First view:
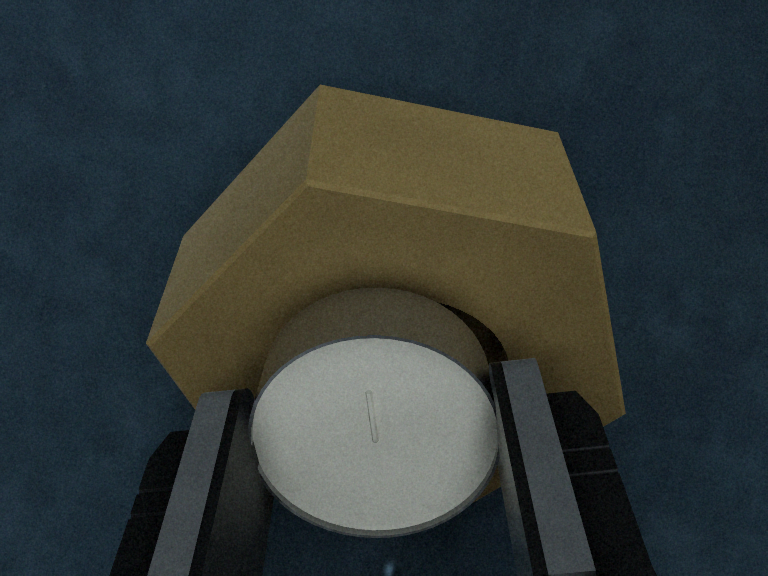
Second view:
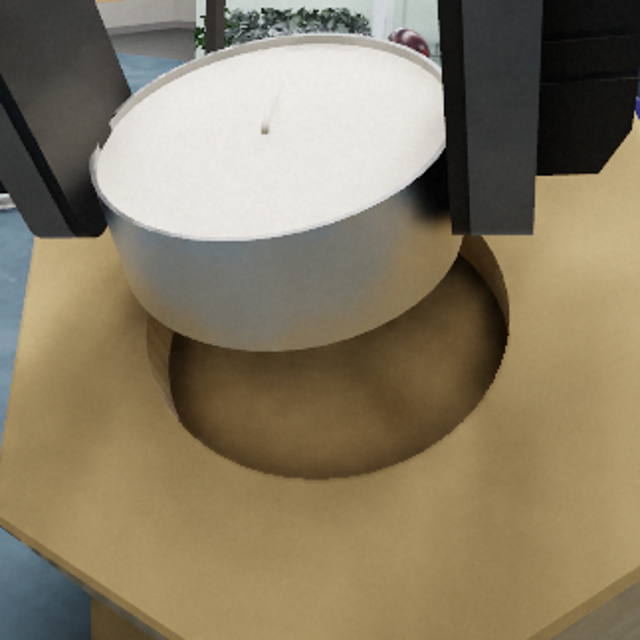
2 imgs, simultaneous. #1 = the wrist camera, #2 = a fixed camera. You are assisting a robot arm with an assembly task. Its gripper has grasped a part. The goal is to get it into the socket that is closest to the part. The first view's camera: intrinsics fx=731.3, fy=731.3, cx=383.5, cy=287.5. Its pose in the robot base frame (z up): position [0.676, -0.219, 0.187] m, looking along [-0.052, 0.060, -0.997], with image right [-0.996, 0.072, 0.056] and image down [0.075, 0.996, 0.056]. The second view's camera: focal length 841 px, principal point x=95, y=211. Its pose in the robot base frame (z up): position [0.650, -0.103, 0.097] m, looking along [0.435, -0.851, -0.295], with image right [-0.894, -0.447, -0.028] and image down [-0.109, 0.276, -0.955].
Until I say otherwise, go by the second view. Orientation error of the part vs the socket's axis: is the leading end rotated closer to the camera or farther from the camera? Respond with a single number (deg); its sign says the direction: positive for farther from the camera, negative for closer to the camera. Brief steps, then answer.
If it were straight, the part would be seen about 38° from end-on
It's seen about 51° from end-on
Its rear end leans 51 - 38 = 13° farther from the camera, so its leading end points closer to the camera
Answer: -13

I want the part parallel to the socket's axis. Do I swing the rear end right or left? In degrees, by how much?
Left, 6 degrees

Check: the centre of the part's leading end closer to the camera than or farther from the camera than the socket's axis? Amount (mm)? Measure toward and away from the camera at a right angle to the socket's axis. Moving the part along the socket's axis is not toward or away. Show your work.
The second view: leading end at x=284, y=230, socket at x=313, y=307
The first view: leading end at x=376, y=387, socket at x=397, y=382
Let g be the gap along the axis, d the offset away from the second view's camera, and s the offset to the right in the second view
s ≈ -0.2 mm
In the second view it looks 9.4 mm out along the axis: 0.55 g + 0.84 d = 9.4
In the first view it looks 0.7 mm out along the axis: 0.74 g - 0.6 d - 0.32 s = 0.7
Solving: g = 6.5 mm, d = 6.9 mm
Answer: Farther, 6.9 mm
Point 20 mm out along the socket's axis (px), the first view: x=399, y=476
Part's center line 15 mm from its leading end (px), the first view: x=374, y=444
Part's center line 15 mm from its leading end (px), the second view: x=262, y=122
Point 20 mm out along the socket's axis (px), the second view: x=276, y=201
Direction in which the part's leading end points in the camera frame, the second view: [0.29, 0.77, 0.57]
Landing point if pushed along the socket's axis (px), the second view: x=295, y=261
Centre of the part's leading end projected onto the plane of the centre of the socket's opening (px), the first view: x=376, y=359

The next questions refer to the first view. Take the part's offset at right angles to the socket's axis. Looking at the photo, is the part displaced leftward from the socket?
Yes

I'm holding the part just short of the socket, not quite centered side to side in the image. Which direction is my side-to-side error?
Leftward.
